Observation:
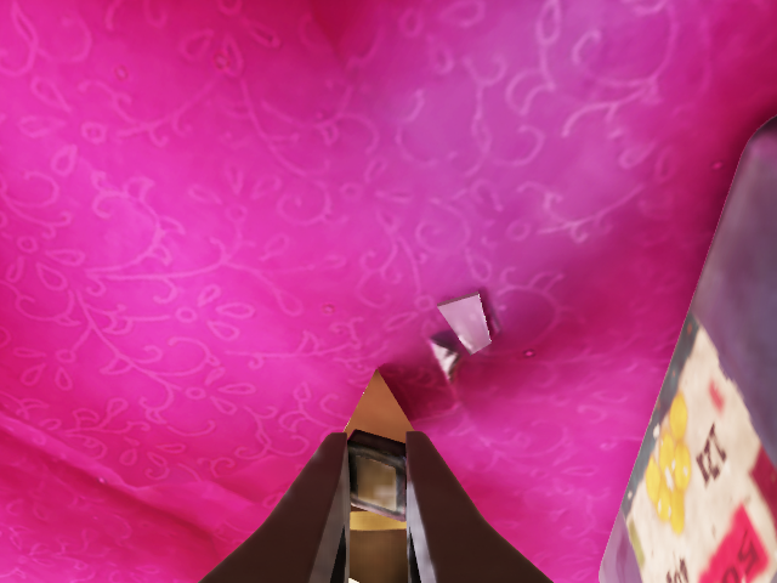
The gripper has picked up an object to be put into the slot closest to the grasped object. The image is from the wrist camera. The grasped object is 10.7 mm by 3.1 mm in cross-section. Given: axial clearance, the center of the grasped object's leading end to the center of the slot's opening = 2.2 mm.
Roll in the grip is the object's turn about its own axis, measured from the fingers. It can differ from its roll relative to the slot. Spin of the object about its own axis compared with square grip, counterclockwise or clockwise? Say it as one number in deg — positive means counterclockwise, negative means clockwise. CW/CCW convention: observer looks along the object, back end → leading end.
-23

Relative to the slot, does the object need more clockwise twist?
No.

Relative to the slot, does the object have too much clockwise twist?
Yes.

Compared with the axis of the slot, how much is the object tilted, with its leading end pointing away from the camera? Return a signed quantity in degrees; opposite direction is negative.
-1

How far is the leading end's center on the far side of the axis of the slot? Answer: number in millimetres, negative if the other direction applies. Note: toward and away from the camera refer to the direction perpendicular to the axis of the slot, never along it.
0.7

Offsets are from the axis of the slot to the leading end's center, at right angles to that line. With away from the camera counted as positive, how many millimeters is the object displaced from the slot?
0.7 mm

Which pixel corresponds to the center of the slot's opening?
(382, 520)

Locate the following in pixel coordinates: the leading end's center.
(380, 508)

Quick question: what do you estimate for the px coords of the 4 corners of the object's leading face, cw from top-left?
(356, 493), (412, 511), (406, 524), (349, 505)

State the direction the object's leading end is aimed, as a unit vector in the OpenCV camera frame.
[0.01, 0.84, 0.55]

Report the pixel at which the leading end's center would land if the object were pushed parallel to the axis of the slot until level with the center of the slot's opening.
(380, 516)

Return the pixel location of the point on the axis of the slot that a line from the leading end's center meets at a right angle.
(382, 511)

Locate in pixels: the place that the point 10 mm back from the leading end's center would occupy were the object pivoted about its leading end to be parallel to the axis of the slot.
(380, 468)

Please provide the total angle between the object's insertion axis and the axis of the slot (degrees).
1
